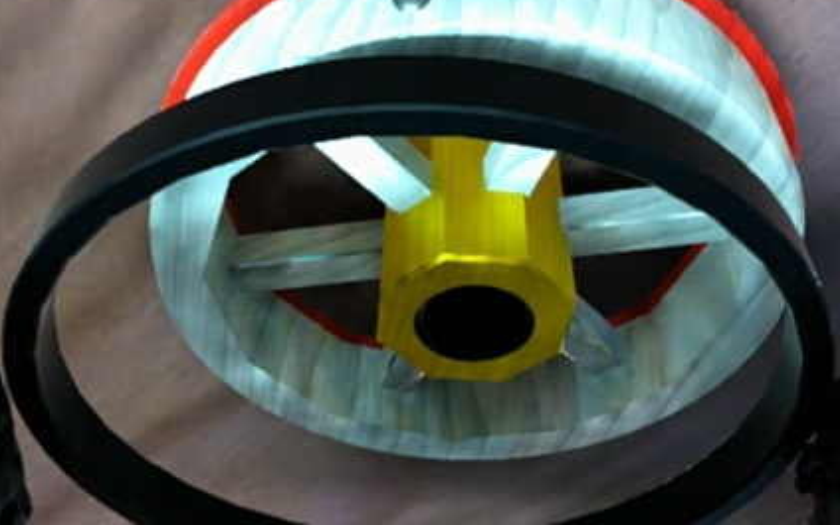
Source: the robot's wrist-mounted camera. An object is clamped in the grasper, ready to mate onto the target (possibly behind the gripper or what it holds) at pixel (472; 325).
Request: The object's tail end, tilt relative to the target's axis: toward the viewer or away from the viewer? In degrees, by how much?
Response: 0 degrees
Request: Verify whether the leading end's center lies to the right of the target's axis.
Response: No
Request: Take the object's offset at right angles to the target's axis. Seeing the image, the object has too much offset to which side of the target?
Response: The left
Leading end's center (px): (419, 369)
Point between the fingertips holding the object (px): (417, 435)
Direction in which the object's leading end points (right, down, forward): [0.01, -0.70, 0.72]
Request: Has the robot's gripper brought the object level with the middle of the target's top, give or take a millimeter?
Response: No
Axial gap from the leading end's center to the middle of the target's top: 5.2 mm
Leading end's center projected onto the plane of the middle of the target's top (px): (420, 326)
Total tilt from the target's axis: 0 degrees
